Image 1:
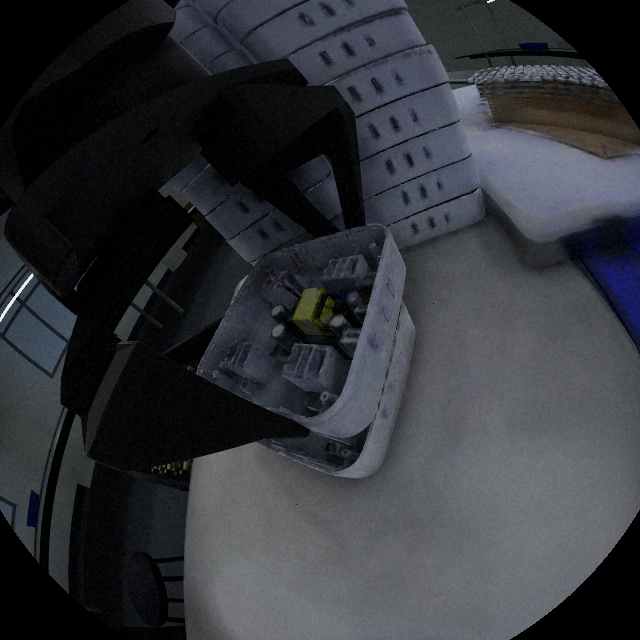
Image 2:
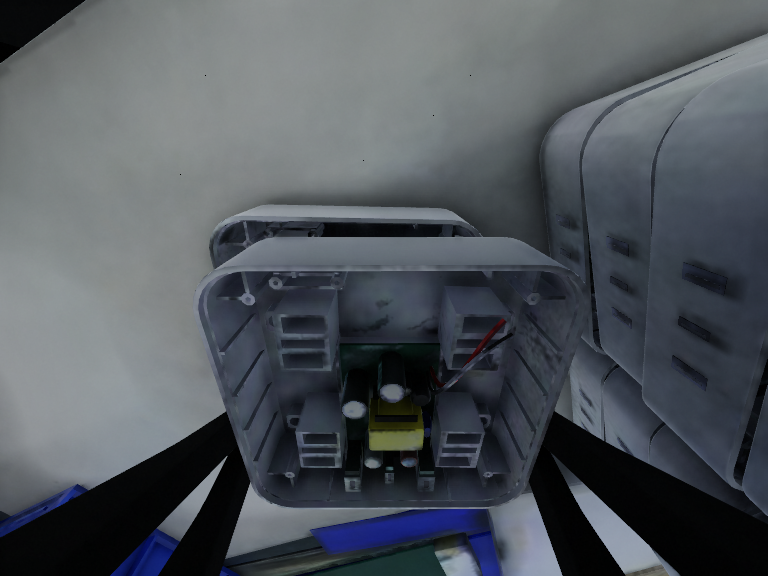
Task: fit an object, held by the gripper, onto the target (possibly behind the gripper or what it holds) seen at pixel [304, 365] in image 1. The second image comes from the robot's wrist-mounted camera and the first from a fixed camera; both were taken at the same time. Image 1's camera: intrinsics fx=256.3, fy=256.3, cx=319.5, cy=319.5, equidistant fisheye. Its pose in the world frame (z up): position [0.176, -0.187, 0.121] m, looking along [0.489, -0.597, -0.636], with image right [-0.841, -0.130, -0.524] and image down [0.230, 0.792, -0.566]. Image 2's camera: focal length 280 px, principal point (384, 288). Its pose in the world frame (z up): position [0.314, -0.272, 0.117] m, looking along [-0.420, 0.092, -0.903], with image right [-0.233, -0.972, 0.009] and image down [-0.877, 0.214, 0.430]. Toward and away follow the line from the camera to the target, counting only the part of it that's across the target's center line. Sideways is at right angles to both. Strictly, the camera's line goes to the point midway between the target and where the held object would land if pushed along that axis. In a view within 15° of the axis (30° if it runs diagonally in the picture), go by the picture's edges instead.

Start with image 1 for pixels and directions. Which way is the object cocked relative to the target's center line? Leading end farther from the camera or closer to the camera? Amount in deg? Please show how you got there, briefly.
Leading end at (309, 333)
20 mm back along its center line: (285, 311)
If it were straight, that would be at (285, 310)
The difference has a component of 0.1 px closer to the camera
At about 1.16 px/mm, that's 0.1 / 1.16 = 0.1 mm
Its rear end leans asin(0.1 / 20) = 0° that way
=> 0 degrees
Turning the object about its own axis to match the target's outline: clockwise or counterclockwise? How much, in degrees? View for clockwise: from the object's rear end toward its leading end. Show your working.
Across its leading end, its midline runs from (275, 419) to (335, 268)
Matched to the target, that would run from (273, 419) to (336, 267)
So it's rolled about 1° counterclockwise
=> Clockwise, 1 degree
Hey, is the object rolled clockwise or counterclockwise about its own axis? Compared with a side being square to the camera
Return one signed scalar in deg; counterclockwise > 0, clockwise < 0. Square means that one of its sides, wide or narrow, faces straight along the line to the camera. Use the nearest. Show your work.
Across its leading end, its midline runs from (275, 419) to (335, 268)
Square to the camera, that would run from (249, 396) to (368, 270)
So it's rolled about 32° counterclockwise
=> +32
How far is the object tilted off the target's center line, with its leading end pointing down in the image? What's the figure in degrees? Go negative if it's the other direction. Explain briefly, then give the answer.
Leading end at (309, 333)
20 mm back along its center line: (285, 311)
If it were straight, that would be at (285, 310)
The difference has a component of 0.3 px down in the image
At about 2.14 px/mm, that's 0.3 / 2.14 = 0.1 mm
Its rear end leans asin(0.1 / 20) = 0° that way
=> 0
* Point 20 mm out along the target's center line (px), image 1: (280, 346)
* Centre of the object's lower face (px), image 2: (388, 361)
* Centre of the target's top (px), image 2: (352, 339)
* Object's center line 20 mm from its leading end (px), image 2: (389, 406)
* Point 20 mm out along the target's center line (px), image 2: (346, 376)
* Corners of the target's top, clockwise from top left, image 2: (197, 213), (495, 219), (456, 425), (252, 423)
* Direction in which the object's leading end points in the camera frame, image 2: [0.00, -0.43, 0.90]
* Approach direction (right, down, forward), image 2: [-0.01, -0.43, 0.90]
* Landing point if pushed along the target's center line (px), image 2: (388, 346)
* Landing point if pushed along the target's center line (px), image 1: (318, 342)
